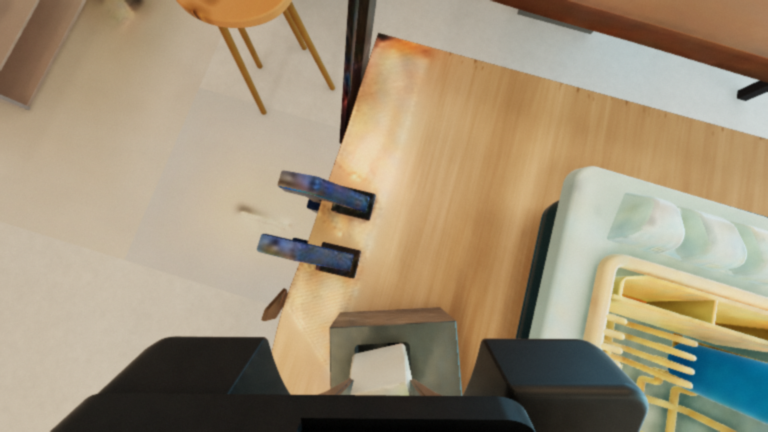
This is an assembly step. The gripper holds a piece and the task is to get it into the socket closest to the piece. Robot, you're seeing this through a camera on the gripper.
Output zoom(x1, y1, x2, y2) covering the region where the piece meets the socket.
zoom(310, 312, 430, 432)
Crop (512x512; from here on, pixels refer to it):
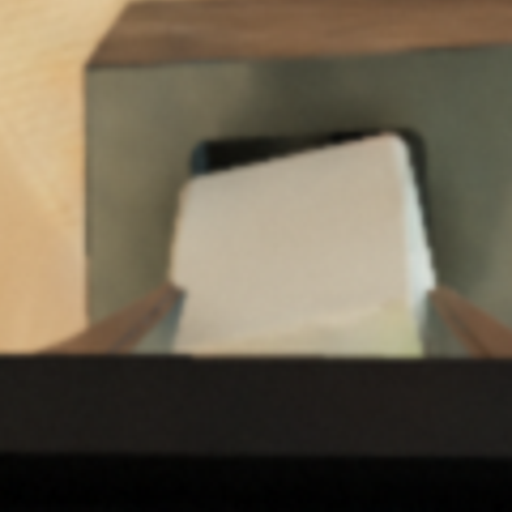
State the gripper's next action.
Swing the piece's back end 4 deg farther from the camera, pivoting on its leading end. Twist it 9 deg clockwise, as seen from its back end. Move the piece 1 mm closer to the camera. Then push it straight in.
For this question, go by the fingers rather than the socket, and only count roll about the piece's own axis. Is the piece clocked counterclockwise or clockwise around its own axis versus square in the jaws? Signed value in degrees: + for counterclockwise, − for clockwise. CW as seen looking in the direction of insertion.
12
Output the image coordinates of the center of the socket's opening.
(312, 260)
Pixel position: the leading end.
(314, 277)
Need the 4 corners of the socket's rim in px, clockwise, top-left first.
(189, 140), (424, 127), (439, 383), (196, 398)
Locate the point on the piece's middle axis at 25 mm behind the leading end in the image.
(314, 346)
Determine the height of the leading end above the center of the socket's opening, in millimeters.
4 mm
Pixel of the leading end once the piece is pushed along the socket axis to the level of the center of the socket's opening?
(313, 265)
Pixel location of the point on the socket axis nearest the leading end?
(312, 272)
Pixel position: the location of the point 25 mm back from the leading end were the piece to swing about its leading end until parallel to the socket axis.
(317, 361)
